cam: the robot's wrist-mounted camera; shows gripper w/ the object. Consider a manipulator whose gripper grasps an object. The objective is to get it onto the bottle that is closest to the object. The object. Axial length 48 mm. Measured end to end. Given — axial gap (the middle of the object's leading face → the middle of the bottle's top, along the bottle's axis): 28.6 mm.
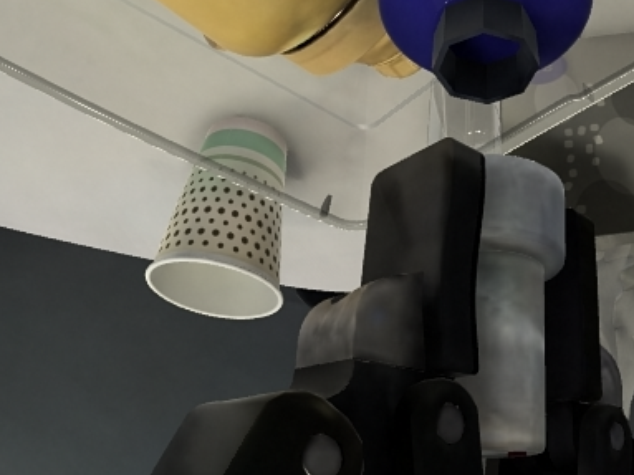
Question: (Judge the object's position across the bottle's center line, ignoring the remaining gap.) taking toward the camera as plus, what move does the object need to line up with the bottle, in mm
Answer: +5 mm

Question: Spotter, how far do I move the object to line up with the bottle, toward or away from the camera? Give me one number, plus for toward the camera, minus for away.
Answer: +5 mm

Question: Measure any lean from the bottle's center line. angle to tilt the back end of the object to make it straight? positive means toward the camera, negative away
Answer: +4°

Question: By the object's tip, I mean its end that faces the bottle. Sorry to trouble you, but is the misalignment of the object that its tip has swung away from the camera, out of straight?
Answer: No

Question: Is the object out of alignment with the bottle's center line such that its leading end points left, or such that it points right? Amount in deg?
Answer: right, 1°

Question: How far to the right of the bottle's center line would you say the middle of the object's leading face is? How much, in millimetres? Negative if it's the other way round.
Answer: 0

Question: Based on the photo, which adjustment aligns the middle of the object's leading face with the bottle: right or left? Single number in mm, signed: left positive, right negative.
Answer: 0

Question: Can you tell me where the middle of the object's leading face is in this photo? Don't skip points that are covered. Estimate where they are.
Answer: (490, 194)

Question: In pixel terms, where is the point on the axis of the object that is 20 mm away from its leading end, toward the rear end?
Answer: (491, 294)

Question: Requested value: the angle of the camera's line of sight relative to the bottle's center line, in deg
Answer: 44°

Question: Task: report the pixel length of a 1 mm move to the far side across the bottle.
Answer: 3.4

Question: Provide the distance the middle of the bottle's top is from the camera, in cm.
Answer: 12.5 cm

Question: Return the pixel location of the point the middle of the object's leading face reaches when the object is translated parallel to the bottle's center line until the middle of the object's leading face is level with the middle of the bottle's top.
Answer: (487, 84)
